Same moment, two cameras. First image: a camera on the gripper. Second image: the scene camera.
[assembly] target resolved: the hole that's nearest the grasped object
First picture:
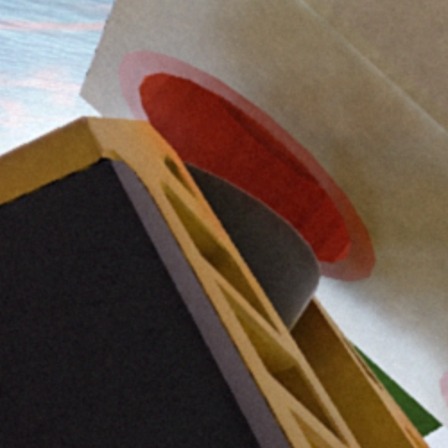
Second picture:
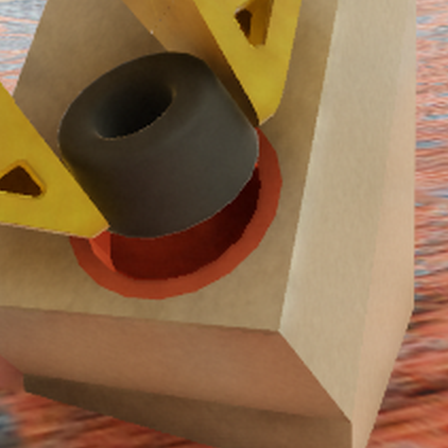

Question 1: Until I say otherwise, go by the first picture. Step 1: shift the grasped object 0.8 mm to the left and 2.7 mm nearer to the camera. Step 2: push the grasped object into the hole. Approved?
Not yet. Swing the grasped object's back end 12 degrees to the left and 3 degrees further from the camera, pivoting on its leading end. Then make that move, and push it straight in.
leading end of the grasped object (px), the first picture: (210, 216)
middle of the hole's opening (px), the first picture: (240, 171)
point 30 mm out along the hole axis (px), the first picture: (38, 400)
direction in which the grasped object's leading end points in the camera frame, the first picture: [0.47, -0.83, 0.31]
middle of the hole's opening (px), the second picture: (168, 198)
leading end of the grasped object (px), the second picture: (172, 175)
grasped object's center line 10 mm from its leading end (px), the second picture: (142, 124)
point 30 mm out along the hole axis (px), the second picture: (71, 76)
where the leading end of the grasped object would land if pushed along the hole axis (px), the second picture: (186, 192)
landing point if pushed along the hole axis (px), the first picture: (240, 182)
